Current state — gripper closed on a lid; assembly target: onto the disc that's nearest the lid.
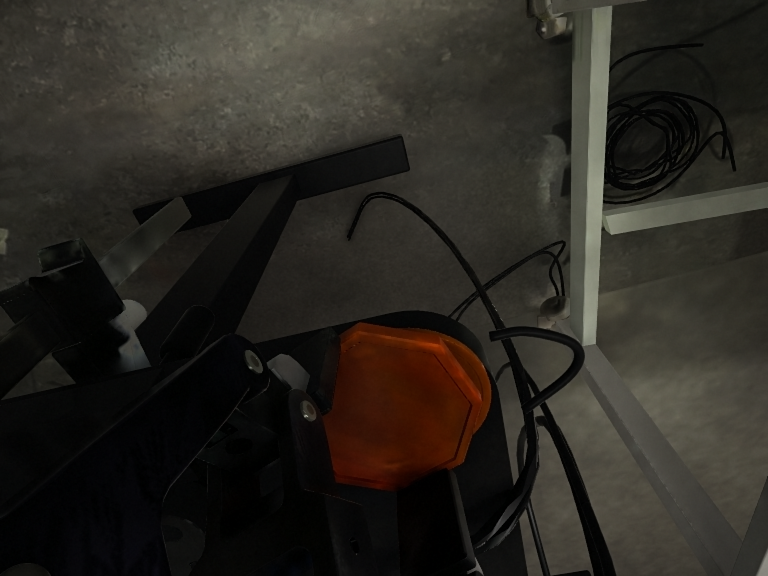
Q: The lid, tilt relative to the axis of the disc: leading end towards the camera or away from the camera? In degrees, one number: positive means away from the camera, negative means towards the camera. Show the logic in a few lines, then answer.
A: Leading end at (382, 406)
10 mm back along its center line: (381, 426)
If it were straight, that would be at (383, 429)
The difference has a component of 2.7 px towards the camera
At about 2.13 px/mm, that's 2.7 / 2.13 = 1.3 mm
Its tail end leans asin(1.3 / 10) = 7° that way, so its leading end points away from the camera
Answer: 7
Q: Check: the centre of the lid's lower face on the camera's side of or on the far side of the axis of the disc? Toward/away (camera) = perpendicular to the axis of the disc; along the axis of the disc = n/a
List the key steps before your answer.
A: Leading end at (382, 406), disc at (403, 404)
Gap along the axis ≈ 8.4 mm
Pushed straight on, it lands at (382, 389)
Its miss has a component of 15.9 px towards the camera
Scale that way ≈ 1.98 px/mm
Offset = 15.9 / 1.98 = 8.0 mm
Answer: camera's side
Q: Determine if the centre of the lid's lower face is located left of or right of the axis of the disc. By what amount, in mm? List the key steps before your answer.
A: Leading end at (382, 406), disc at (403, 404)
Gap along the axis ≈ 8.4 mm
Pushed straight on, it lands at (382, 389)
Its miss has a component of 20.2 px left
Scale that way ≈ 2.68 px/mm
Offset = 20.2 / 2.68 = 7.5 mm
Answer: left, 7.5 mm
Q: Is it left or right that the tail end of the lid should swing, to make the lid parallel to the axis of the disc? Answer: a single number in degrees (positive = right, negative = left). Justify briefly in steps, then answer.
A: Leading end at (382, 406)
10 mm back along its center line: (381, 426)
If it were straight, that would be at (383, 429)
The difference has a component of 1.6 px left
At about 3.03 px/mm, that's 1.6 / 3.03 = 0.5 mm
Its tail end leans asin(0.5 / 10) = 3° that way, so its leading end points right
Answer: 3
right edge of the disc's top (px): (491, 399)
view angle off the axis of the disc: 45°
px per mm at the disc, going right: 2.7
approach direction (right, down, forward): [-0.02, -0.50, 0.87]
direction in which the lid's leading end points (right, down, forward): [0.03, -0.39, 0.92]
